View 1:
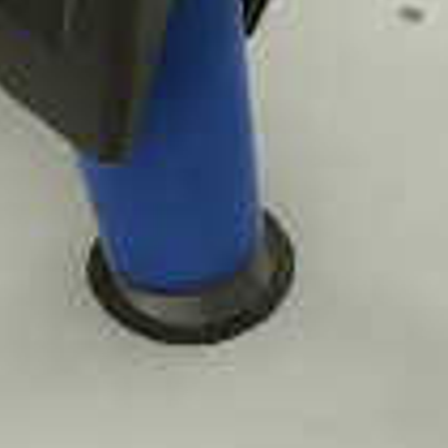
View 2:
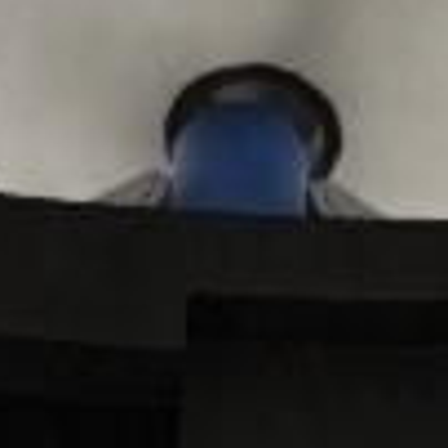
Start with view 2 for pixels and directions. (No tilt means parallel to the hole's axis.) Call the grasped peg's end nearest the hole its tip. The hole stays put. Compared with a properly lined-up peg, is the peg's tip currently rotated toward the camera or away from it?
The tip is rotated 10° away from the camera.
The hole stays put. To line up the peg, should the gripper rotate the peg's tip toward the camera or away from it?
Rotate the tip 10° toward the camera.
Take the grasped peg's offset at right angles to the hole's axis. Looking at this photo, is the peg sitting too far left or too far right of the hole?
It's sitting too far left.
